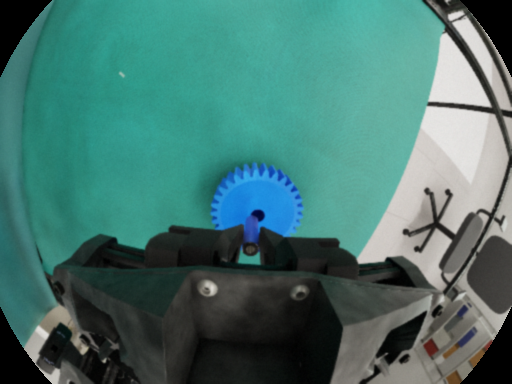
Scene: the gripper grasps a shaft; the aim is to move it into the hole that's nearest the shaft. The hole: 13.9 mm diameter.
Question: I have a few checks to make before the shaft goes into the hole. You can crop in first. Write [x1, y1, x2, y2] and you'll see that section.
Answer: [200, 190, 300, 290]
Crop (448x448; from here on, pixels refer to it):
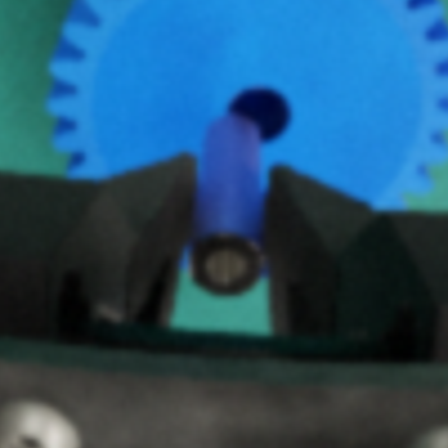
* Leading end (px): (232, 139)
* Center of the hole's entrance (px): (258, 115)
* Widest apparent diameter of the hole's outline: 61 px
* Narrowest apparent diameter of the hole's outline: 53 px
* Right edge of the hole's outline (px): (288, 112)
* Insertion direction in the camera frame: [-0.05, -0.36, 0.93]
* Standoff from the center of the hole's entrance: 15 mm
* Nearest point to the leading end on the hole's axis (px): (262, 147)
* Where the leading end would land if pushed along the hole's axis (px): (230, 108)

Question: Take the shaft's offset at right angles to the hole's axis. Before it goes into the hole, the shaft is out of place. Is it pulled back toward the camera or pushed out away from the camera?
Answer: Pulled back

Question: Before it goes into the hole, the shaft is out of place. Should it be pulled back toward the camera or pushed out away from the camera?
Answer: Pushed out

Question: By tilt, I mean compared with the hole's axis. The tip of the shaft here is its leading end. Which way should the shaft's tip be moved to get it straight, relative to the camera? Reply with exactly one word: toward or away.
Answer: toward
